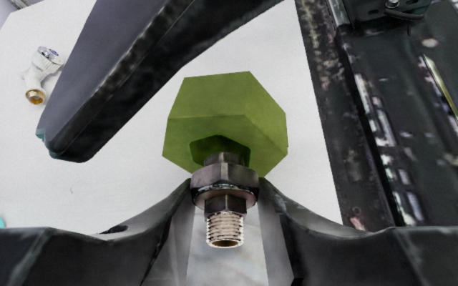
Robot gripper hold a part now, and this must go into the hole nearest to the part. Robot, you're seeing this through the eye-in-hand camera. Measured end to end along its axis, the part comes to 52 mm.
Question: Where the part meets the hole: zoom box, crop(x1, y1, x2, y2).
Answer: crop(120, 110, 280, 270)
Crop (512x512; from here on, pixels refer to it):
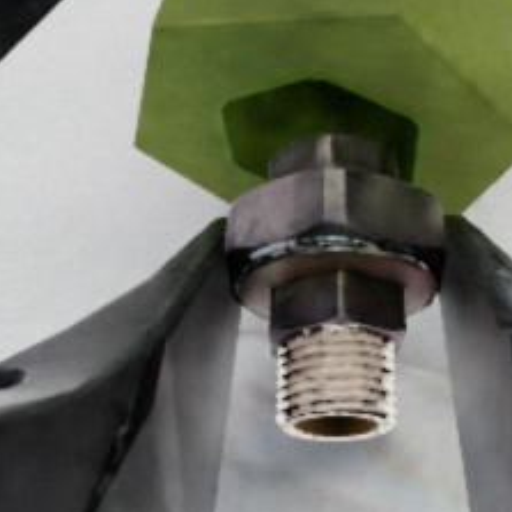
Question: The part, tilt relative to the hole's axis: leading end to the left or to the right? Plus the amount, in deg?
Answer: left, 8°
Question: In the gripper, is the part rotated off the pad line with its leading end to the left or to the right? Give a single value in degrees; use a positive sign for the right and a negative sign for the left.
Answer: 0
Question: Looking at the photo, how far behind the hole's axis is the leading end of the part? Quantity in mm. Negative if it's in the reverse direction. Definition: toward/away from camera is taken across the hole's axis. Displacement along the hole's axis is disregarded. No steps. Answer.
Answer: -1
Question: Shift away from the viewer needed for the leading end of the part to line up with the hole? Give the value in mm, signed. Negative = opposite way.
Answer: 1
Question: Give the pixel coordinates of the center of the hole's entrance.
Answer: (321, 146)
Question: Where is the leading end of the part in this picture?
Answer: (335, 165)
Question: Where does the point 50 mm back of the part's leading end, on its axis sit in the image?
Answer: (336, 417)
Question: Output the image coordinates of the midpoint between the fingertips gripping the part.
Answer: (336, 211)
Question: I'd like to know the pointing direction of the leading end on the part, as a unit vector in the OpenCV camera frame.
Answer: [-0.01, -0.79, 0.62]
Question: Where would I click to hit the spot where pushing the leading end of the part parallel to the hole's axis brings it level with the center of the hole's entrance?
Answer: (338, 147)
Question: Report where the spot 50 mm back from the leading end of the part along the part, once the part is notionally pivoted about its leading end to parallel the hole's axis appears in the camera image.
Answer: (295, 415)
